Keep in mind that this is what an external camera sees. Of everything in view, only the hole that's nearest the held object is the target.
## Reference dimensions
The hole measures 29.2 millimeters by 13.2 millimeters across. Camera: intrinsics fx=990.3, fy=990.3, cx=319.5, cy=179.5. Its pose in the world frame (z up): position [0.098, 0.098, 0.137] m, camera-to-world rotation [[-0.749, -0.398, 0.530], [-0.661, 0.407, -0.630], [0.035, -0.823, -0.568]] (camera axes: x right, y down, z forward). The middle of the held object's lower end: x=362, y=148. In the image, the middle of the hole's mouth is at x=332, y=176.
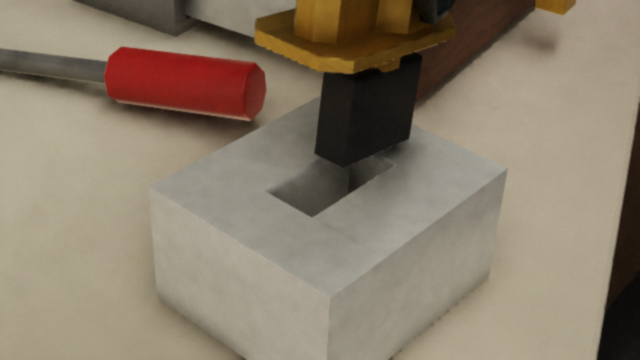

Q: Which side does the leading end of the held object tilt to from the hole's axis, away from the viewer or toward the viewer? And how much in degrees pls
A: toward, 6°
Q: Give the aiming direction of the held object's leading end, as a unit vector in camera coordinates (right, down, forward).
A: [-0.10, 0.87, 0.48]
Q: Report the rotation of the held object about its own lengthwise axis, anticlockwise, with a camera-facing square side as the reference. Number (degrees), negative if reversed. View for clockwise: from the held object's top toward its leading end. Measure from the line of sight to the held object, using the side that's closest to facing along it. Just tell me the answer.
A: -36
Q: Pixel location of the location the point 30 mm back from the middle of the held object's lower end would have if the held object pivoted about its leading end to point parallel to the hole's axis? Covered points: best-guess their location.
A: x=370, y=35
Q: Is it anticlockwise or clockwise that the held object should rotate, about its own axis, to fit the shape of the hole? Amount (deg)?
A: anticlockwise, 1°
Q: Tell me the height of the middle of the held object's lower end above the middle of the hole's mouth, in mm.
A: 3.5 mm
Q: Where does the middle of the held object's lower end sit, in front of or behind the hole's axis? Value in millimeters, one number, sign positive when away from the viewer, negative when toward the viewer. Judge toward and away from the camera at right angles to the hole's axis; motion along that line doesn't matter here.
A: 7.8
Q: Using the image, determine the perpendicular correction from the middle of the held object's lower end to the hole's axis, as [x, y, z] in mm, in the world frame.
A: [0.4, 10.3, 0.0]
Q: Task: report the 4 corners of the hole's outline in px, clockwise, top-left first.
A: x=267, y=190, x=350, y=141, x=394, y=163, x=312, y=216
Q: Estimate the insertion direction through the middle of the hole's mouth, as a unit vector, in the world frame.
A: [0.00, 0.00, -1.00]
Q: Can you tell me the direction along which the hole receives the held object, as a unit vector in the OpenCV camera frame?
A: [-0.04, 0.82, 0.57]
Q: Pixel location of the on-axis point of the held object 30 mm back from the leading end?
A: x=378, y=30
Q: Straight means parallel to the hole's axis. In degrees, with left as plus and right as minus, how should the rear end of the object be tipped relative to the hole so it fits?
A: +4°
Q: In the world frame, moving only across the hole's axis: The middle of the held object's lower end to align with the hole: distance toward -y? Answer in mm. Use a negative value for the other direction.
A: -10.3
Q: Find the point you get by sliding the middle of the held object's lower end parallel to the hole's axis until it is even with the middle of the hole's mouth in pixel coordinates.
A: x=361, y=160
